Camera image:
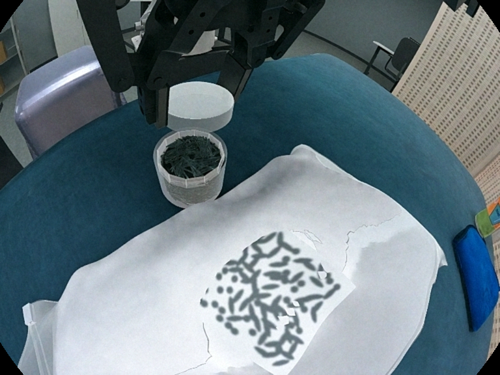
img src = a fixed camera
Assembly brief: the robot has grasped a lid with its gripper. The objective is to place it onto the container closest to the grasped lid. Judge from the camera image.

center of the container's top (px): (190, 152)
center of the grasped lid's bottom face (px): (196, 111)
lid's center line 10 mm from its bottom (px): (196, 99)
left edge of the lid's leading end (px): (160, 112)
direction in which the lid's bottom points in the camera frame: [-0.19, 0.57, 0.80]
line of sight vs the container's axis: 43.2°
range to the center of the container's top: 14.1 cm
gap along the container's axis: 1.28 cm
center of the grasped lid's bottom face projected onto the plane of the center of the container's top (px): (195, 124)
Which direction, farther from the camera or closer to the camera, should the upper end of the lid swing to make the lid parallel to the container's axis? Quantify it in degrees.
closer, 1.5°
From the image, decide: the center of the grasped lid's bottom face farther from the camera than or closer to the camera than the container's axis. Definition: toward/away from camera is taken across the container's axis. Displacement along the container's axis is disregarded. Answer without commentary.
farther
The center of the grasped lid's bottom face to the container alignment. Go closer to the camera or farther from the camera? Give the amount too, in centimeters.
closer, 3.03 cm
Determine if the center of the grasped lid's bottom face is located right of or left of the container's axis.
right
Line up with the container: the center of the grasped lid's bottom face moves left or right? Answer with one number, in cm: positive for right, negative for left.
-0.45
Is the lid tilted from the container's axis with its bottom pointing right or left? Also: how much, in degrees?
left, 0.2°
